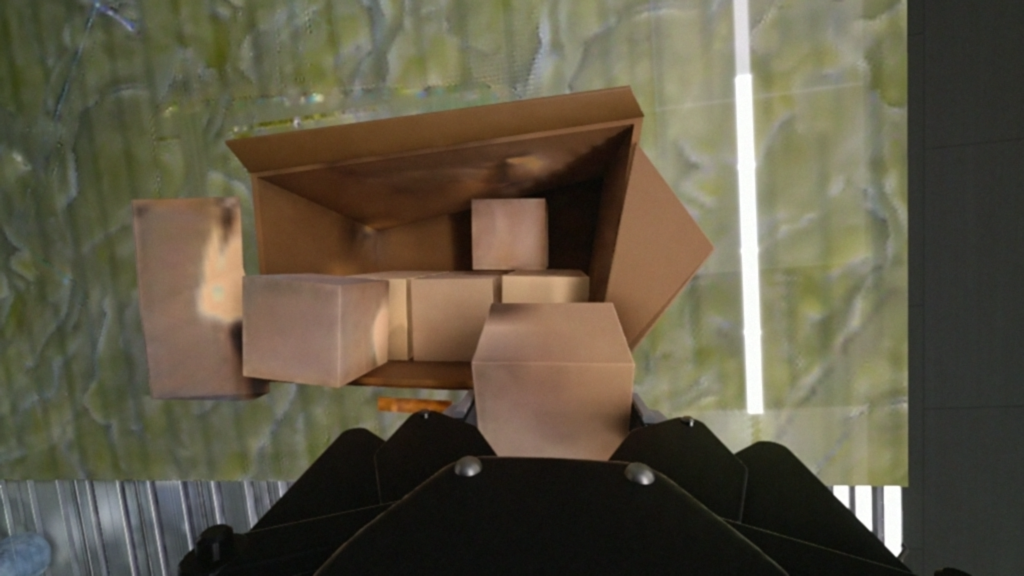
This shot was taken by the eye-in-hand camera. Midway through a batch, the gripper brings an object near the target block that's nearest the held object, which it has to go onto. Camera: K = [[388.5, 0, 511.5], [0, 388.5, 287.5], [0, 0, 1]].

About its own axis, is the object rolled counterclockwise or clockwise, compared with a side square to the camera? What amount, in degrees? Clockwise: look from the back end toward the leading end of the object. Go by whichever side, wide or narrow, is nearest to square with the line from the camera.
0°

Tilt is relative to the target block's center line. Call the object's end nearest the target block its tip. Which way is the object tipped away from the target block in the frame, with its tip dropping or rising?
rising

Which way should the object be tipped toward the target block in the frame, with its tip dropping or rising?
dropping

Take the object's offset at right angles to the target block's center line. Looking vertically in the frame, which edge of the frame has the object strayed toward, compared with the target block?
The bottom edge

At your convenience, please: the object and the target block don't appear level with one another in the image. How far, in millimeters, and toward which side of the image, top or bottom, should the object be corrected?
Toward the top, 9.3 mm
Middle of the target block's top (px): (544, 319)
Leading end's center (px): (551, 352)
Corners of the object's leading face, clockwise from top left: (491, 302), (612, 302), (607, 398), (497, 395)
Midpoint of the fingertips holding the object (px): (551, 408)
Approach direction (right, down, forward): [0.12, -0.09, 0.99]
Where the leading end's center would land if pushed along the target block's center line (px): (552, 333)
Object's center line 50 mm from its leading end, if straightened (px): (548, 383)
